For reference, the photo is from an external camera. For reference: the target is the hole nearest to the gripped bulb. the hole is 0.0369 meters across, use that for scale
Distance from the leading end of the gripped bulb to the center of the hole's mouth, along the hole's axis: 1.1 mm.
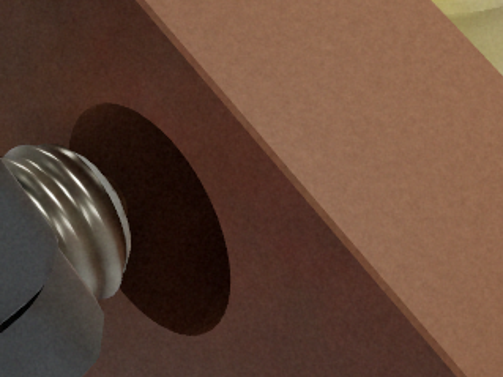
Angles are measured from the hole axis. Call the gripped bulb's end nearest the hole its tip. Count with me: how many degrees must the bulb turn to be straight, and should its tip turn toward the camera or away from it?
2 degrees, away from the camera.

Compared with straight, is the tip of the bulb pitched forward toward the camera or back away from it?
The tip is pitched forward toward the camera.

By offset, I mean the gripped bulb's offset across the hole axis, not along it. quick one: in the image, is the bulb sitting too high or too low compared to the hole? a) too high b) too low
a

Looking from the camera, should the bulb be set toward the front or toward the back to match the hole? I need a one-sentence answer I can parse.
It should be set toward the front.

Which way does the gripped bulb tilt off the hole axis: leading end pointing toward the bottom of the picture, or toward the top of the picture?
up

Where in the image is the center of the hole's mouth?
[145, 221]

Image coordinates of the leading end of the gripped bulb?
[115, 195]

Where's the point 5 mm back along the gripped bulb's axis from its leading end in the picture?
[85, 211]

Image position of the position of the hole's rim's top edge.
[87, 108]

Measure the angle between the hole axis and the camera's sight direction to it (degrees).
62

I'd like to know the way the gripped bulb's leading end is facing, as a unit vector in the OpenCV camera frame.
[0.60, -0.36, 0.72]

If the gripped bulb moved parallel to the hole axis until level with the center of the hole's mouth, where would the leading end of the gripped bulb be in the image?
[122, 192]
